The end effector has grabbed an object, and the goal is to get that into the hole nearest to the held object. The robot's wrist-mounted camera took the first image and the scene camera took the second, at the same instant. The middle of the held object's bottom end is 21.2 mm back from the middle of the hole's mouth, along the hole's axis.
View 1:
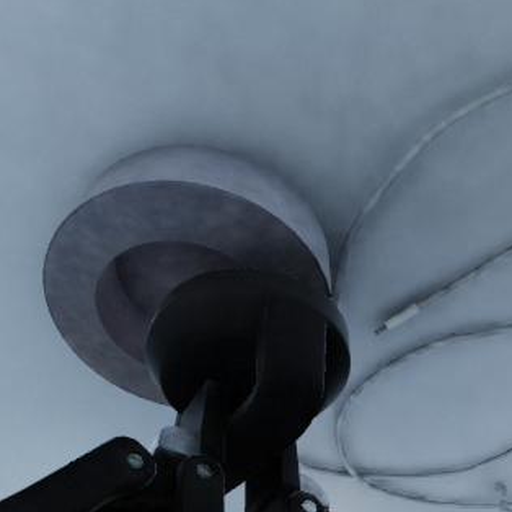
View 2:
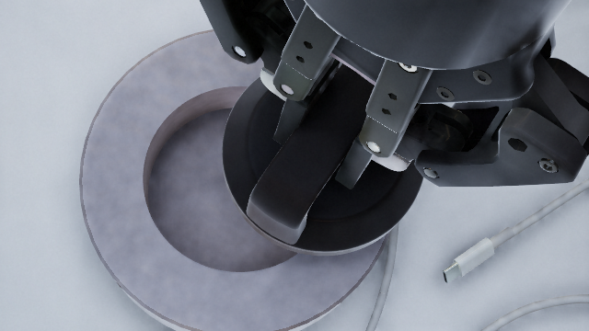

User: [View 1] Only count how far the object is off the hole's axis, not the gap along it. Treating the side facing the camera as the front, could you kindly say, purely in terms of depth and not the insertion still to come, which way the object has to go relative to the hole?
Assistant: Toward the back
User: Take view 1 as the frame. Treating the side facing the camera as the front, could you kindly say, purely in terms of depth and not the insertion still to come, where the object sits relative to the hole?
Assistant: In front of it
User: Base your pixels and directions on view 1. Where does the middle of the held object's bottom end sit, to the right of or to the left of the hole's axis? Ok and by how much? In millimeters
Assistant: 29.4 mm right
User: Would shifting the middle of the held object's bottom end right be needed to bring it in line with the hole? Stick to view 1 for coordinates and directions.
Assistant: no
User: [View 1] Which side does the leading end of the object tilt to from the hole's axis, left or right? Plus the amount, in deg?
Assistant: 0.3 degrees right
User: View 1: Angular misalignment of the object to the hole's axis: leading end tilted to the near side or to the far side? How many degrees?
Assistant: 1.0 degrees to the near side
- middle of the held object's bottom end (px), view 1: (249, 344)
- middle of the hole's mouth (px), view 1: (181, 315)
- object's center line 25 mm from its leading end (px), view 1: (243, 393)
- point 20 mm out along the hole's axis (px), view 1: (172, 347)
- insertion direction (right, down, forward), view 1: [0.07, -0.43, 0.90]
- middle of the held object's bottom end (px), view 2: (322, 158)
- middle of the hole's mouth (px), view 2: (240, 176)
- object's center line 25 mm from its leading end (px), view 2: (328, 142)
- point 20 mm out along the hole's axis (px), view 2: (241, 165)
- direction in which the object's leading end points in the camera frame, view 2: [-0.06, 0.22, 0.97]
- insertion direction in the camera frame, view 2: [-0.07, 0.23, 0.97]
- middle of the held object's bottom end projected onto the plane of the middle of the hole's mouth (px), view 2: (317, 170)
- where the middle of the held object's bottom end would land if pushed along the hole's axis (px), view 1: (253, 310)
